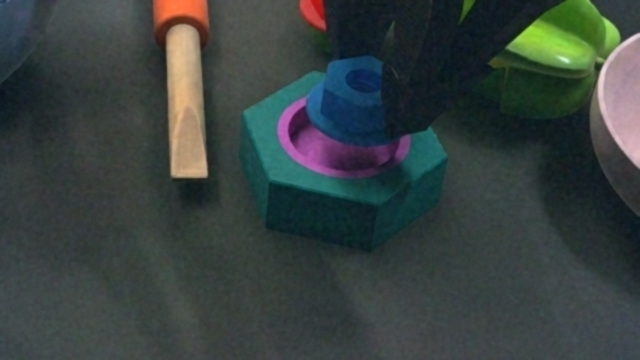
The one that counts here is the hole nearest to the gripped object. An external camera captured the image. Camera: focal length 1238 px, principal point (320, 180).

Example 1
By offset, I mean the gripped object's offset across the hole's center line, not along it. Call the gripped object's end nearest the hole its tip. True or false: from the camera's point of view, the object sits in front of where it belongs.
False
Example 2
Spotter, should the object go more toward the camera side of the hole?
Yes
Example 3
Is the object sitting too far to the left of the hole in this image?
No
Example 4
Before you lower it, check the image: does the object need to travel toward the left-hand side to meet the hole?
Yes
